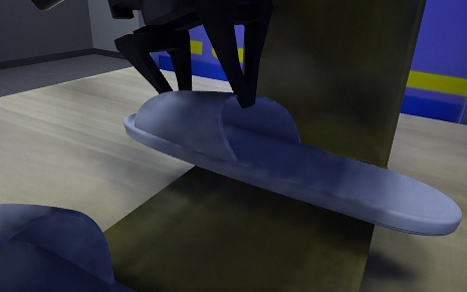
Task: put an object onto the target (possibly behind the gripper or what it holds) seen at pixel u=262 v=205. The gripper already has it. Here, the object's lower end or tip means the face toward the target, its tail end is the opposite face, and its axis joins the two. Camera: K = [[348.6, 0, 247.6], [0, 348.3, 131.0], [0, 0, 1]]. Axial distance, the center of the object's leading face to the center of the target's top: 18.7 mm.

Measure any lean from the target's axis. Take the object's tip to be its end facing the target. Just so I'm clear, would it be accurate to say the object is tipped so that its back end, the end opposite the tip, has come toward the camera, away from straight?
No
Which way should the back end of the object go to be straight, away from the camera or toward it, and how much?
Toward the camera, 9.5 degrees.
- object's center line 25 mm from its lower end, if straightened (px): (270, 134)
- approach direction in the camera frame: [-0.05, 0.92, 0.38]
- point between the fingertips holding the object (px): (215, 113)
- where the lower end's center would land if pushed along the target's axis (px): (265, 185)
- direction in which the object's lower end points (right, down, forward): [-0.16, 0.96, 0.23]
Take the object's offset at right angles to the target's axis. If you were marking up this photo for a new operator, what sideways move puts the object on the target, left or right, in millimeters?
Left, 1 mm
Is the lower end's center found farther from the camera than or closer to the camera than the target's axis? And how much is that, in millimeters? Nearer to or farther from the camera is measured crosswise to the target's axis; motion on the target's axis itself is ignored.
29 mm farther
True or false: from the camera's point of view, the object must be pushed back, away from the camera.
False
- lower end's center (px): (267, 164)
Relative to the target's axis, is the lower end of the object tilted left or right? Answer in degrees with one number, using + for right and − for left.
-5.5
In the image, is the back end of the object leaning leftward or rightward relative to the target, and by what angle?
Rightward, 5.5°
